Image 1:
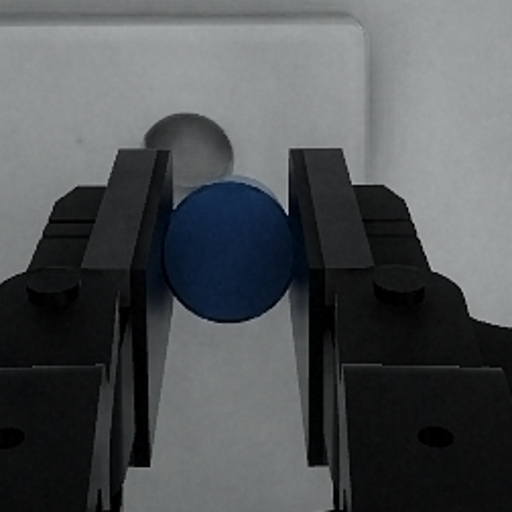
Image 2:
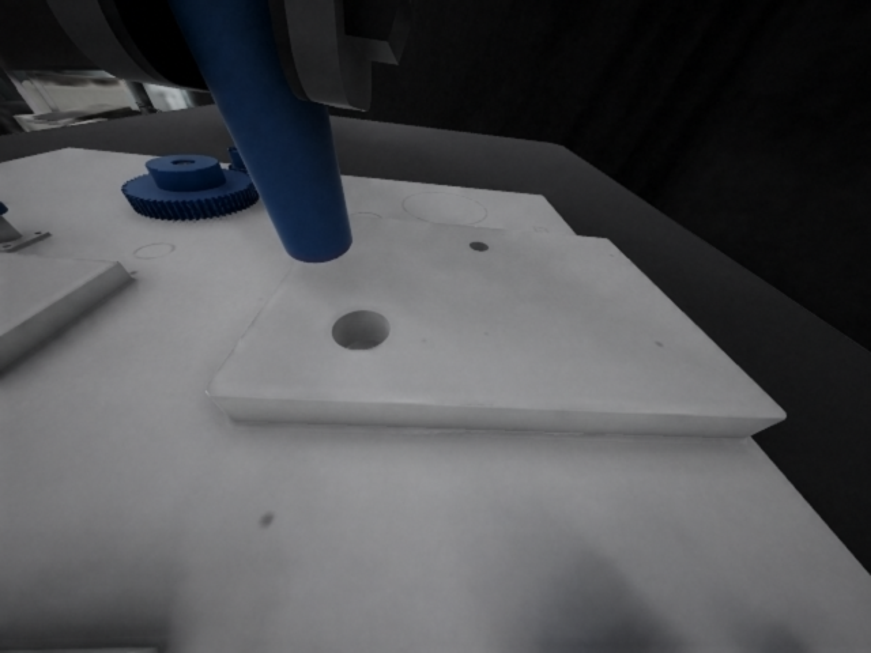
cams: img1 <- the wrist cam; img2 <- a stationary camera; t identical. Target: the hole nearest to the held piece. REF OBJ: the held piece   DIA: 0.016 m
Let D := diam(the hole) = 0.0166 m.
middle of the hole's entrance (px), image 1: (185, 160)
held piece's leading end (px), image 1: (235, 227)
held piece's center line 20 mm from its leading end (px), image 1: (232, 235)
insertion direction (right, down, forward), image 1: [0.01, -0.05, 1.00]
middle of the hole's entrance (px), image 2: (361, 328)
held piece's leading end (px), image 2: (319, 241)
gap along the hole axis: 24.8 mm
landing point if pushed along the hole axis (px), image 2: (335, 316)
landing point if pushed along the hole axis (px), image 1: (236, 186)
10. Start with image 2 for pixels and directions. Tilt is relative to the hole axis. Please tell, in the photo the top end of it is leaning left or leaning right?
left
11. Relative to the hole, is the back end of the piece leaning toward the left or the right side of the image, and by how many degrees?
Toward the left side, 4 degrees
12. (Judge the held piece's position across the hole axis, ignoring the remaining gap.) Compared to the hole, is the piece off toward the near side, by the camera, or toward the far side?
Toward the far side, 7.4 mm.
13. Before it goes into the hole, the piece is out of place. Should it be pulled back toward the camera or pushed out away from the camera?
Pulled back
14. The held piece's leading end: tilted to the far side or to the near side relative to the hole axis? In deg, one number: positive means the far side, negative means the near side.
13
